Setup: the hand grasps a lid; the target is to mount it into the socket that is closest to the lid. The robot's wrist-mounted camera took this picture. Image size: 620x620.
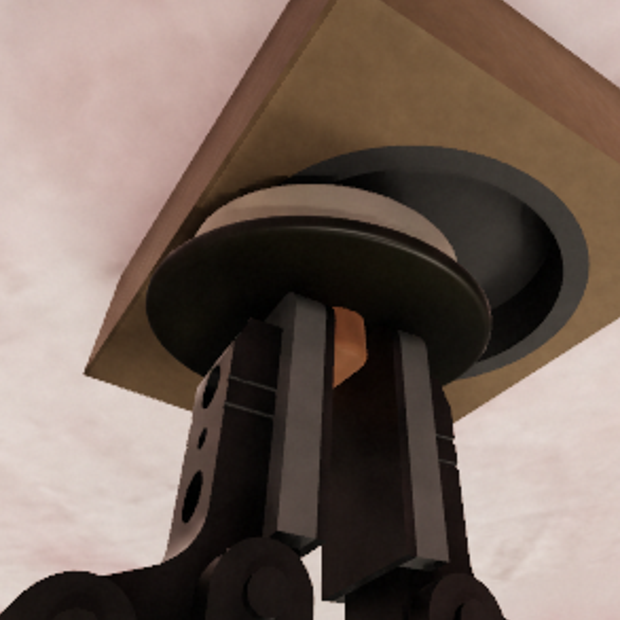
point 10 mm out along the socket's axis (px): (408,327)
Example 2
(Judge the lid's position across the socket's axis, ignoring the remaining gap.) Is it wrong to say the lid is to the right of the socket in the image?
Yes
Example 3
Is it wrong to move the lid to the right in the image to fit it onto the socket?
No
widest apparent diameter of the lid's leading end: 268 px
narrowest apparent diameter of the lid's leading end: 158 px
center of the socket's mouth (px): (408,287)
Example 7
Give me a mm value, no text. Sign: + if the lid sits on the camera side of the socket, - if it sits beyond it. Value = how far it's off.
7.4
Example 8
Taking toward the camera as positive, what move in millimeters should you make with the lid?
-7.4 mm
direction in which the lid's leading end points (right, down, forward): [0.03, -0.80, 0.59]
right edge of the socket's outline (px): (558,295)
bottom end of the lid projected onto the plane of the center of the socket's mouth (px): (327,257)
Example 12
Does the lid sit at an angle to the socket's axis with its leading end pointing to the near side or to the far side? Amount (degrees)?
near side, 6°
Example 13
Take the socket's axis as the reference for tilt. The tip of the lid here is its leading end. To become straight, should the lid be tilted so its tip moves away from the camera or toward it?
It should be tilted so its tip moves away from the camera.
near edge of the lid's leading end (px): (322,181)
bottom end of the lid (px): (325,273)
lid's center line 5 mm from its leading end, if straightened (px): (323,294)
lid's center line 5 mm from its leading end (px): (323,295)
